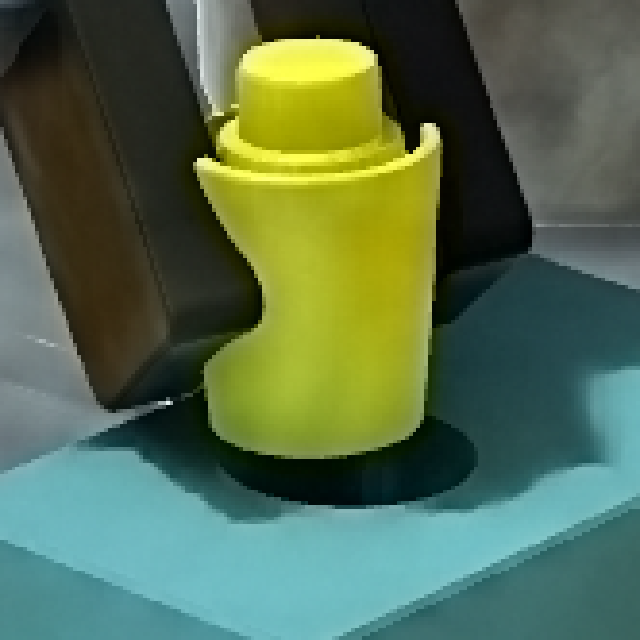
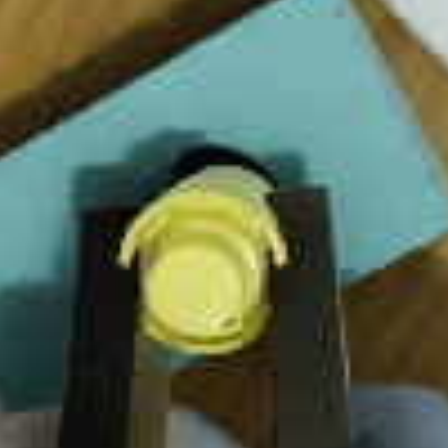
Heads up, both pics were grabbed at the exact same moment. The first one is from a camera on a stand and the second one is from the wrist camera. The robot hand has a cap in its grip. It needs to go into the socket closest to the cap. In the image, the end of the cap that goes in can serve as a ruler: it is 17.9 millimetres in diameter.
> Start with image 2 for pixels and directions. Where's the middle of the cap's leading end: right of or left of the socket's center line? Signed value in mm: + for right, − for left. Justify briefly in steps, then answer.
Leading end at (226, 225), socket at (212, 218)
Gap along the axis ≈ 2.8 mm
Pushed straight in, it lands at (230, 221)
Its miss has a component of 17.3 px right
Scale that way ≈ 7.83 px/mm
Offset = 17.3 / 7.83 = 2.2 mm
Answer: 2.2

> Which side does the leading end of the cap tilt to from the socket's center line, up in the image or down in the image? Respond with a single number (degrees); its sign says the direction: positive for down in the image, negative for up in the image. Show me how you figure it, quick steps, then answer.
Leading end at (226, 225)
20 mm back along its center line: (203, 271)
If it were straight, that would be at (196, 262)
The difference has a component of 7.8 px down in the image
At about 8.98 px/mm, that's 7.8 / 8.98 = 0.9 mm
Its back end leans asin(0.9 / 20) = 3° that way, so its leading end points up in the image
Answer: -3

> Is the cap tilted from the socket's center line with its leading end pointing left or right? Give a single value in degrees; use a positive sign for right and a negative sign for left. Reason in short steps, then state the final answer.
Leading end at (226, 225)
20 mm back along its center line: (203, 271)
If it were straight, that would be at (196, 262)
The difference has a component of 7.2 px right
At about 9.13 px/mm, that's 7.2 / 9.13 = 0.8 mm
Its back end leans asin(0.8 / 20) = 2° that way, so its leading end points left
Answer: -2
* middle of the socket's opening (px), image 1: (346, 453)
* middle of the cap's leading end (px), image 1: (317, 419)
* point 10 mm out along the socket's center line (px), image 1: (351, 324)
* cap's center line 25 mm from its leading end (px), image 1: (308, 88)
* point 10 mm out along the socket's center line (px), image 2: (198, 234)
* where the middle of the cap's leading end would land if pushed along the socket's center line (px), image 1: (315, 455)
